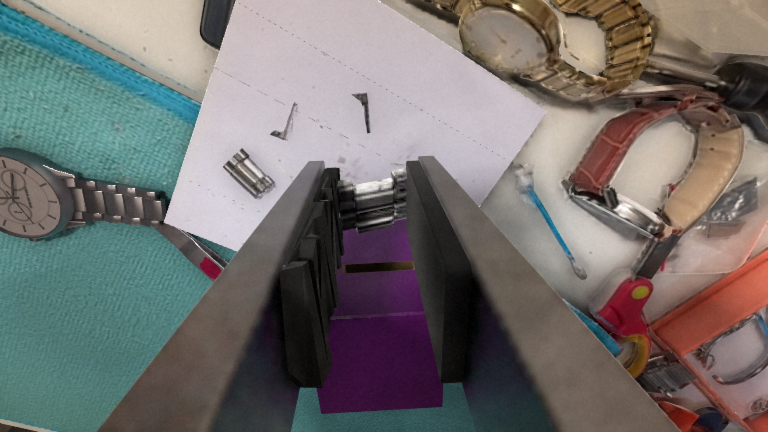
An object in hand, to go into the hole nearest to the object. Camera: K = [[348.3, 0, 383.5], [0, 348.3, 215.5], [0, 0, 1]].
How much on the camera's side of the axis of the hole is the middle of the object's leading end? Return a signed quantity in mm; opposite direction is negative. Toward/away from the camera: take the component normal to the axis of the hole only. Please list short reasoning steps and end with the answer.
Leading end at (375, 228), hole at (378, 267)
Gap along the axis ≈ 12.1 mm
Pushed straight in, it lands at (377, 267)
Its miss has a component of 0.5 px closer to the camera
Scale that way ≈ 2.02 px/mm
Offset = 0.5 / 2.02 = 0.2 mm
Answer: +0.2
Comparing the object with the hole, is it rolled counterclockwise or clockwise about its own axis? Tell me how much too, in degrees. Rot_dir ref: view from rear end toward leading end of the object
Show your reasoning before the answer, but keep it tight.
Across its leading end, its midline runs from (356, 232) to (392, 224)
Matched to the hole, that would run from (356, 229) to (393, 227)
So it's rolled about 16° counterclockwise
Answer: 16° counterclockwise
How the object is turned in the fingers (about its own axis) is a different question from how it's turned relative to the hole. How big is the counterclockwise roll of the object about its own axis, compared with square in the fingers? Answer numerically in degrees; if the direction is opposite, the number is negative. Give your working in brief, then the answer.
Across its leading end, its midline runs from (356, 232) to (392, 224)
Square in the fingers, that would run from (356, 229) to (393, 227)
So it's rolled about 15° counterclockwise
Answer: +15
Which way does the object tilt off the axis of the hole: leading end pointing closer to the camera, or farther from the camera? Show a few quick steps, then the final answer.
If it were straight, the object would be seen about 63° from end-on
It's seen about 49° from end-on
Its rear end leans 63 - 49 = 14° closer to the camera, so its leading end points farther from the camera
Answer: Farther
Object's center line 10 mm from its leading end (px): (373, 197)
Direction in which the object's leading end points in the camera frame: [0.02, 0.77, 0.63]
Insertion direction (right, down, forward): [0.05, 0.91, 0.42]
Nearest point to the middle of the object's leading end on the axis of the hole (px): (376, 227)
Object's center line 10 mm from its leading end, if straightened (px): (372, 192)
